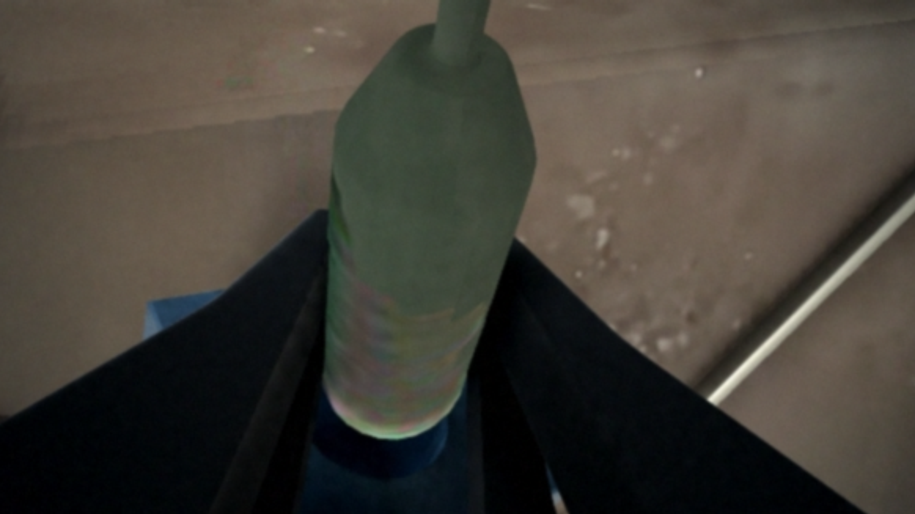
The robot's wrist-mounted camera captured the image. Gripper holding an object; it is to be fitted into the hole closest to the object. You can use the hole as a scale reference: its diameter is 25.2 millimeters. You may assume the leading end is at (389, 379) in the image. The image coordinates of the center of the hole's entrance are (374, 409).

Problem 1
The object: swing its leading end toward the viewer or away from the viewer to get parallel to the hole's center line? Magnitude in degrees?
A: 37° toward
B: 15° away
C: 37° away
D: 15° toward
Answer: D
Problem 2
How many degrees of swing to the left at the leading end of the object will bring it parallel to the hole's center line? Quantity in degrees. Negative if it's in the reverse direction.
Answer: 7
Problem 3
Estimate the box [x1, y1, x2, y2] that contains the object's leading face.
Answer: [322, 322, 455, 442]
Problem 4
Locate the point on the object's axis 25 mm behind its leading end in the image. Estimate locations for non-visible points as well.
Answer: (408, 286)
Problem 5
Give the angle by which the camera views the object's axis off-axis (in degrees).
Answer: 28
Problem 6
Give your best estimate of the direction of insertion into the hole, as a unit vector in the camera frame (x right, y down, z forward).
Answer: [-0.32, 0.70, 0.64]
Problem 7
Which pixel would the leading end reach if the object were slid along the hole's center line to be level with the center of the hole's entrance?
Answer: (375, 409)
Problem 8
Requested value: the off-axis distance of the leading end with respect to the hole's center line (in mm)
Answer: 0.2
